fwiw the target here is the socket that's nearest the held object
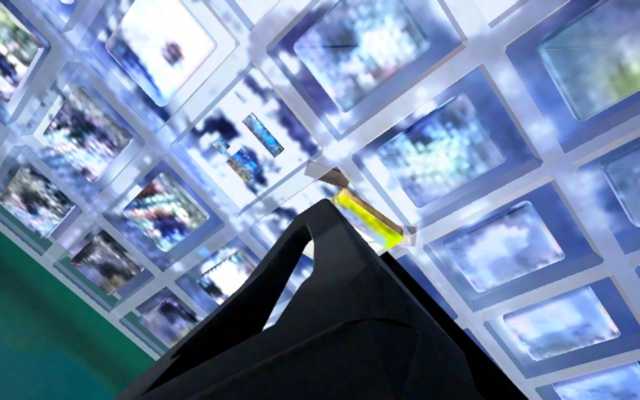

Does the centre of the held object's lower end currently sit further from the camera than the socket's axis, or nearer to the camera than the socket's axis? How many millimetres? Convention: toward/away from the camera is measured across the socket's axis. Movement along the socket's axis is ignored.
8 mm nearer
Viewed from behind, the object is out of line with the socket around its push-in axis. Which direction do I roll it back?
Clockwise
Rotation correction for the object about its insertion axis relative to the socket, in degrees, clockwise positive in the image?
+11.8
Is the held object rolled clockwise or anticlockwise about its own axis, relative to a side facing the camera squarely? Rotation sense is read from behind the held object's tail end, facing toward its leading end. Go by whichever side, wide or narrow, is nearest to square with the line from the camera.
Clockwise
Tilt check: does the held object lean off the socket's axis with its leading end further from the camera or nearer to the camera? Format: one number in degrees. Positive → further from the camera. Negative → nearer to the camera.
-11.2
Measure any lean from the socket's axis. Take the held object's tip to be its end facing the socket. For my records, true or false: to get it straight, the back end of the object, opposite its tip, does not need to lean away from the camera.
True
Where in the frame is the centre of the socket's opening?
[319, 235]
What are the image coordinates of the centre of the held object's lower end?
[345, 232]
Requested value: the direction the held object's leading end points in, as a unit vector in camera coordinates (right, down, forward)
[0.20, -0.62, 0.76]
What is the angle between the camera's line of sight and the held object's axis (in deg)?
44.8
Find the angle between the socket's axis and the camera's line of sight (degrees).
35.2
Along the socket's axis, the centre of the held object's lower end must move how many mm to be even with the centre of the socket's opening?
5 mm
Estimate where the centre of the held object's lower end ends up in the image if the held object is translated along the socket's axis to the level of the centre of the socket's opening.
[347, 224]
